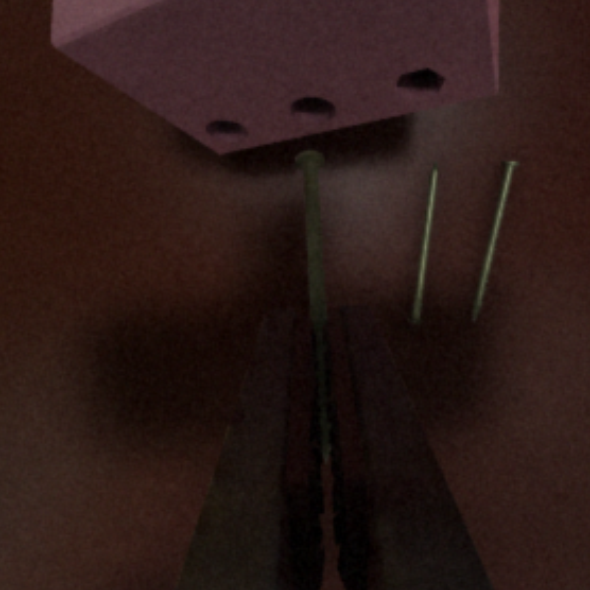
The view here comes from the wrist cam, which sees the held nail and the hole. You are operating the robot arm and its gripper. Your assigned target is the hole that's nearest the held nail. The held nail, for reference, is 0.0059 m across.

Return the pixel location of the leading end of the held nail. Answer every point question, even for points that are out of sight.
[310, 159]
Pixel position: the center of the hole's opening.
[312, 110]
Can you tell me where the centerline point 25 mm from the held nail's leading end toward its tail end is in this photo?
[316, 275]
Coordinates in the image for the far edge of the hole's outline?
[312, 123]
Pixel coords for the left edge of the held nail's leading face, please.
[295, 159]
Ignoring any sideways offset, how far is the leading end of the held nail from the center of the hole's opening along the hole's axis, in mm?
12.3 mm
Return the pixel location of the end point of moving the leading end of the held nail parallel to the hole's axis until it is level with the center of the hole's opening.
[311, 100]
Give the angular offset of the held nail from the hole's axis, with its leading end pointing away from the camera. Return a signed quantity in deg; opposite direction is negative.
10
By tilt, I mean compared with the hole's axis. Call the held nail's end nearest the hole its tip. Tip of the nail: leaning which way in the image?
Left
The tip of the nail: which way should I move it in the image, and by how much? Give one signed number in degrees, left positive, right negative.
-4°
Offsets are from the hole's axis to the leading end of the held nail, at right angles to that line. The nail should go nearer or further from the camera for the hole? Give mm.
Further, 4.0 mm.
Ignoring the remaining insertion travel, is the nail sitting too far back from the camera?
No.
